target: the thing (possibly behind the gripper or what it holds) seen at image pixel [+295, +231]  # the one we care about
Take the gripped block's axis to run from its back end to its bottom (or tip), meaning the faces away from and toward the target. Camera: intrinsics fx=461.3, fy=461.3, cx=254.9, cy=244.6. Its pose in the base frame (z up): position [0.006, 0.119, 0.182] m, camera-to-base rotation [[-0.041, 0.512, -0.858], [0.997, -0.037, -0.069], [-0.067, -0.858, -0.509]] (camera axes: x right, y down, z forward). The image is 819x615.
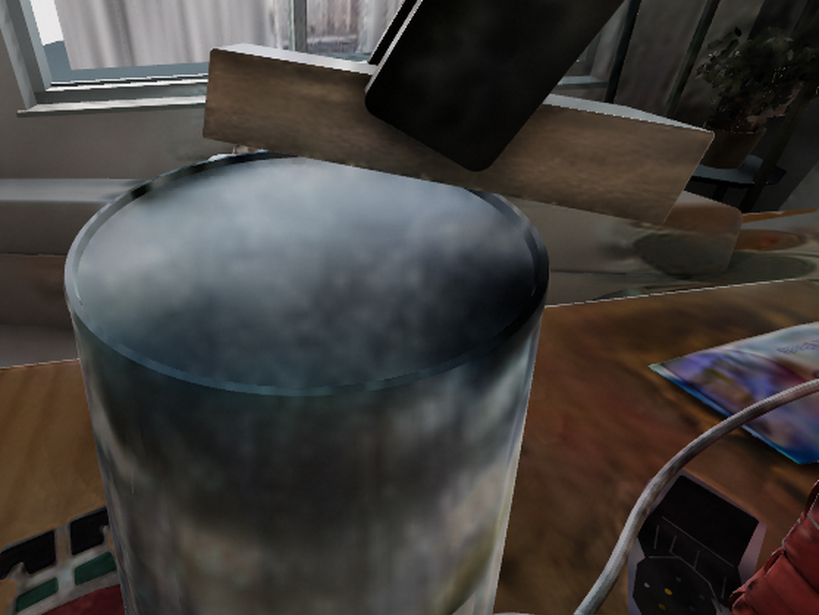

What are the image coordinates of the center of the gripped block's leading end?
(411, 161)
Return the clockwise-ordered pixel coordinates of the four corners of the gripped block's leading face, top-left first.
(201, 138), (234, 114), (591, 180), (663, 227)
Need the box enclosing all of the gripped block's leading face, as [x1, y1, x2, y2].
[201, 114, 663, 227]
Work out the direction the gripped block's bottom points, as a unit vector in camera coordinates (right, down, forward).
[-0.14, 0.88, 0.45]
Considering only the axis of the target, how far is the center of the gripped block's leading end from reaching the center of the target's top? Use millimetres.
9.5 mm
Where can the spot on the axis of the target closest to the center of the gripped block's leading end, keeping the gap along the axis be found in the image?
(293, 183)
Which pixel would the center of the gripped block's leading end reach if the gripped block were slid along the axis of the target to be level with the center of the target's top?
(406, 206)
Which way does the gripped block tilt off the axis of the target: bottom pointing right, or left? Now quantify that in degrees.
left, 10.8°
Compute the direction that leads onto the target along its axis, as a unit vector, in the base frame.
[0.00, 0.00, -1.00]
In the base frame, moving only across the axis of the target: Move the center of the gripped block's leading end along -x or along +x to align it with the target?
+x
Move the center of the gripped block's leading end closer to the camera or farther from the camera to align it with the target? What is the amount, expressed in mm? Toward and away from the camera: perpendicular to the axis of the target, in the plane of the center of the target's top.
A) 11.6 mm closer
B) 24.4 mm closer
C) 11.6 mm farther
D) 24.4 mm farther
A
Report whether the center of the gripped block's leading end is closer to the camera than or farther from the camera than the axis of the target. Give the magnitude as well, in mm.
farther, 11.6 mm
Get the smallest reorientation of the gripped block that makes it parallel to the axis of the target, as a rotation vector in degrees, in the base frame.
[12, 4, 0]
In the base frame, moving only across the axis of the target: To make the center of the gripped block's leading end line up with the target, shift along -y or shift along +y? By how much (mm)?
-y, 22.4 mm
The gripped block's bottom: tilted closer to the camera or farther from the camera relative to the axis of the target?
closer
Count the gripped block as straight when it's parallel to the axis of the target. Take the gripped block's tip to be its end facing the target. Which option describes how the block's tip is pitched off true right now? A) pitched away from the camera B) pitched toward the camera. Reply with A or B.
B
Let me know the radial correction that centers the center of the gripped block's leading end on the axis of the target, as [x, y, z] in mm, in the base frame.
[8.1, -22.4, 0.0]
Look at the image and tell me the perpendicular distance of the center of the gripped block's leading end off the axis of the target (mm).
23.9 mm
